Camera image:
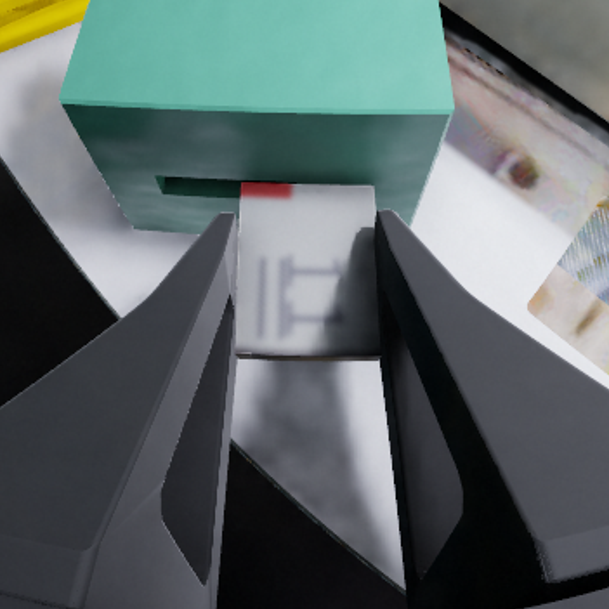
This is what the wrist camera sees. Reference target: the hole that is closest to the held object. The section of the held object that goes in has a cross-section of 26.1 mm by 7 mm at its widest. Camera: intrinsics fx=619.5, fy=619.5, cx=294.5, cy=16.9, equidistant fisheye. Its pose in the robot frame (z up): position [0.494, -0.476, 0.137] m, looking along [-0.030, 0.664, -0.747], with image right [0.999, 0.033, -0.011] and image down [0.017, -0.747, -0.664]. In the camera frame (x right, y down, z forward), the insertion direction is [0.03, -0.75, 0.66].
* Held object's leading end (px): (307, 190)
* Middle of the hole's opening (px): (226, 189)
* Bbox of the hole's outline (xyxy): [154, 175, 297, 200]
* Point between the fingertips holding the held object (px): (306, 237)
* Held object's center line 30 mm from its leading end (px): (303, 343)
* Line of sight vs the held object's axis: 68°
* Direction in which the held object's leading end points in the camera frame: [0.03, -0.78, 0.62]
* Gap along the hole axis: 0.5 mm
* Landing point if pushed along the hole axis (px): (307, 188)
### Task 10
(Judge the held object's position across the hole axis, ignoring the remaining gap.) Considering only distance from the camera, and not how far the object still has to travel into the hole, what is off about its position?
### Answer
It is too close to the camera
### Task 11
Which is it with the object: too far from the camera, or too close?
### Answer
Too close to the camera, 2.8 mm.
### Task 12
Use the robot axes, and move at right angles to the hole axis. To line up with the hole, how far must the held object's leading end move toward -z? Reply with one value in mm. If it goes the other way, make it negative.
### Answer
1.6
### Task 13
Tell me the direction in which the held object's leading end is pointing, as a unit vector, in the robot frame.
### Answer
[0.00, 1.00, 0.06]
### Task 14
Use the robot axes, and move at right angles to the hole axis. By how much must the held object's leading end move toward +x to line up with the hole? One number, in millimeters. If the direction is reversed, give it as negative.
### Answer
-15.9
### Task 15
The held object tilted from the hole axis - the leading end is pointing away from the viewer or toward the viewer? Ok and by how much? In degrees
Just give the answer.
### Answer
Toward, 3°
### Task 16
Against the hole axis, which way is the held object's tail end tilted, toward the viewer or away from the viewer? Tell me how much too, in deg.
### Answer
Away, 3°
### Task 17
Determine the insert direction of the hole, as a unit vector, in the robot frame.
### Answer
[0.00, 1.00, 0.00]
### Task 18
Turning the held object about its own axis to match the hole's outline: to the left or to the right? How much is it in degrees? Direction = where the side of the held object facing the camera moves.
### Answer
Left, 1°
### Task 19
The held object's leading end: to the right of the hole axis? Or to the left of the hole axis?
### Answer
Right
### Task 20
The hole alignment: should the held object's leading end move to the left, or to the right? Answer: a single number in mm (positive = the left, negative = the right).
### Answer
15.7
